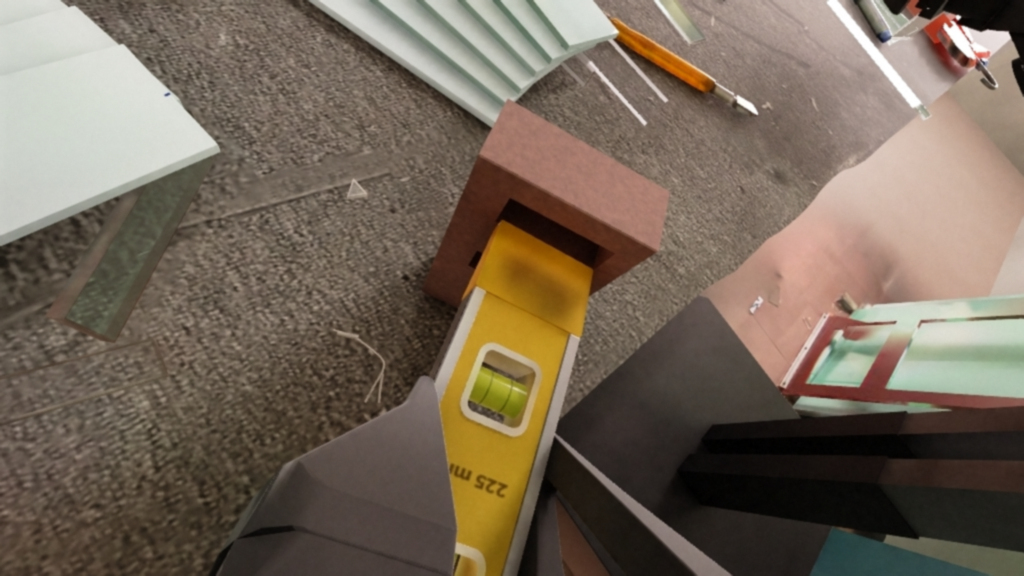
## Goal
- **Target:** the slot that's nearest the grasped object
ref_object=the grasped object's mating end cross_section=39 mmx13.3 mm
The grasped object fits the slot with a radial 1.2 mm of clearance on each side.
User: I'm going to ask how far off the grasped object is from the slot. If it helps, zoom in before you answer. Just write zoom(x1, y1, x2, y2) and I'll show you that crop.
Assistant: zoom(290, 80, 730, 520)
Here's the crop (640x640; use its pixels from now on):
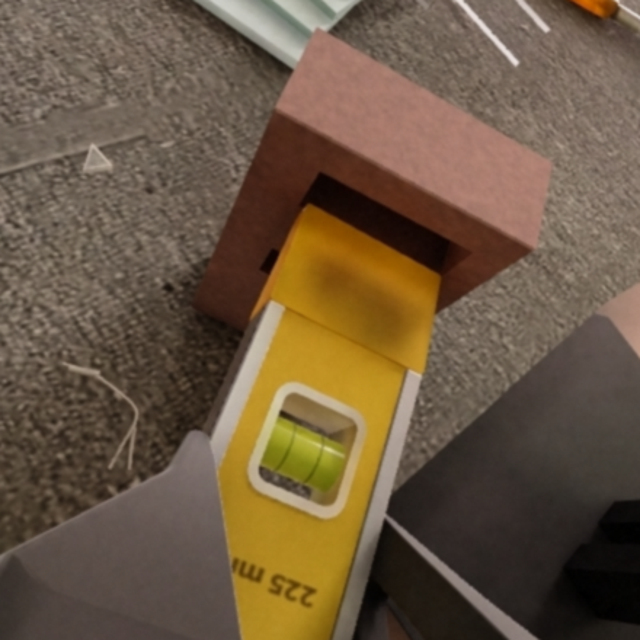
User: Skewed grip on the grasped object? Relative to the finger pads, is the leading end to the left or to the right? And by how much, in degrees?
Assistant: Right, 0.3°
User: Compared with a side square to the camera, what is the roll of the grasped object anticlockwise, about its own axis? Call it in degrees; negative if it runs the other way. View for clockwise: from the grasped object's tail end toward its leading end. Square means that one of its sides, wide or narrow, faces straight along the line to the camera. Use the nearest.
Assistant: -16.5
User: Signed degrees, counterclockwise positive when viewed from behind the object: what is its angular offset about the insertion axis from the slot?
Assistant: -2.4
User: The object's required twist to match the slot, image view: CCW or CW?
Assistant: CCW
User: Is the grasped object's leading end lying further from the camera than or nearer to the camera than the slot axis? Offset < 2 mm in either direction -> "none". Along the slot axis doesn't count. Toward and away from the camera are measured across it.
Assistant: Further
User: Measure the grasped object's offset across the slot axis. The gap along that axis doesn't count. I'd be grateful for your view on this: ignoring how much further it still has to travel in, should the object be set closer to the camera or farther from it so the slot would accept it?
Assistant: closer
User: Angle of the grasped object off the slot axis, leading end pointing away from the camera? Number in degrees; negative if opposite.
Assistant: 0.1
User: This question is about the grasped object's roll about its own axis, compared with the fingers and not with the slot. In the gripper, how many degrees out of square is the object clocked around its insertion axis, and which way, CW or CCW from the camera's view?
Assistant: 2.4° CCW
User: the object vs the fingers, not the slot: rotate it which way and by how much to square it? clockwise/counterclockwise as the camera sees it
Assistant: clockwise, 2.4°
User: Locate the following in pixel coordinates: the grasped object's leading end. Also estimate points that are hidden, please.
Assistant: (369, 246)
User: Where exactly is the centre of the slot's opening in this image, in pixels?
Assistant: (384, 228)
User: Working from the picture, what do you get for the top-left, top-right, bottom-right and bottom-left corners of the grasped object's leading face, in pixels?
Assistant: (308, 201), (442, 274), (425, 286), (296, 216)
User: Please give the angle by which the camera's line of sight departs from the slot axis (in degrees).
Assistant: 54.0°
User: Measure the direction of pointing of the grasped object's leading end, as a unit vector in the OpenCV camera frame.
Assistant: [0.31, -0.83, 0.46]
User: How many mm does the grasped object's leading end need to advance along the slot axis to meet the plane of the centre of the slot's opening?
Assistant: 1 mm
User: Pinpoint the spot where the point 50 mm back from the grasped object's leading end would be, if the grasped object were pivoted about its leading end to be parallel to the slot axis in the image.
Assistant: (305, 428)
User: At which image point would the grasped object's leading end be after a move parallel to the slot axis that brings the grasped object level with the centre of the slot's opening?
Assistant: (371, 241)
